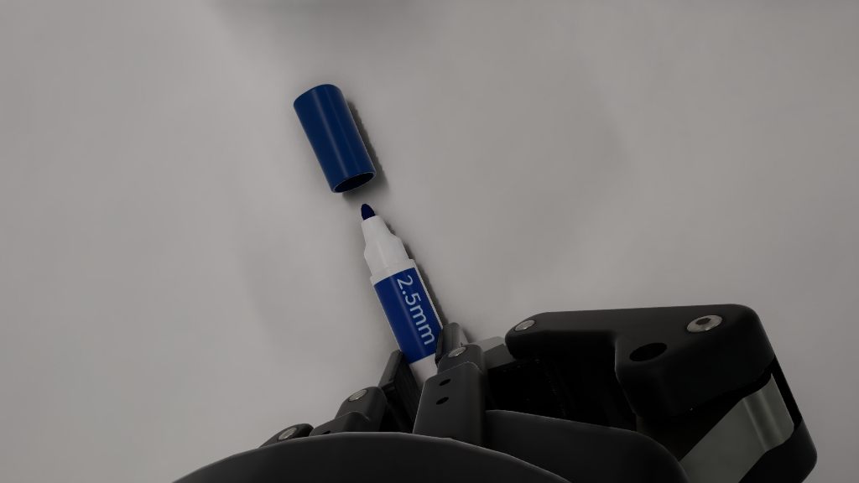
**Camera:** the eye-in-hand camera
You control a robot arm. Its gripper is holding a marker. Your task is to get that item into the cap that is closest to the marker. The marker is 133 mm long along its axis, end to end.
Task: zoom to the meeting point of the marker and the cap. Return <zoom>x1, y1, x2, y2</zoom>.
<zoom>300, 160, 450, 310</zoom>
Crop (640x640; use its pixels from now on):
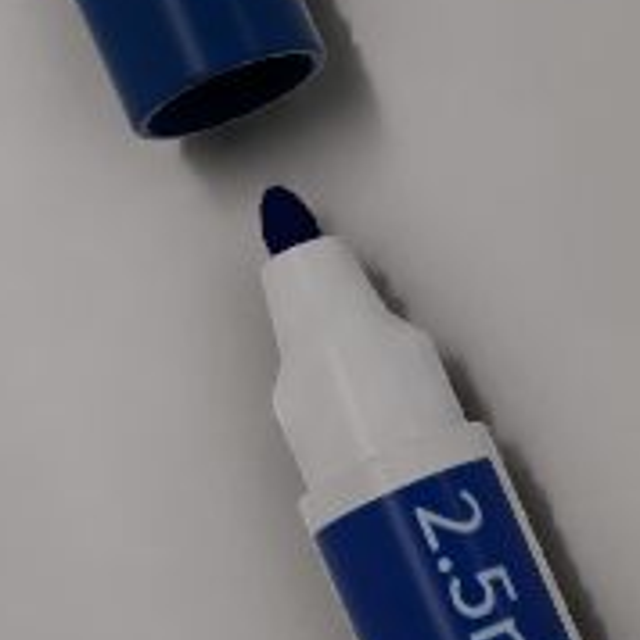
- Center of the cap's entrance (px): [231, 95]
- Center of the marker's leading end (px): [271, 186]
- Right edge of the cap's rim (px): [313, 61]
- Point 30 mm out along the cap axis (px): [385, 446]
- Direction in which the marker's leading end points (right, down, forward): [-0.40, -0.90, 0.15]
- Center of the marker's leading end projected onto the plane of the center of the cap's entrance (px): [234, 104]
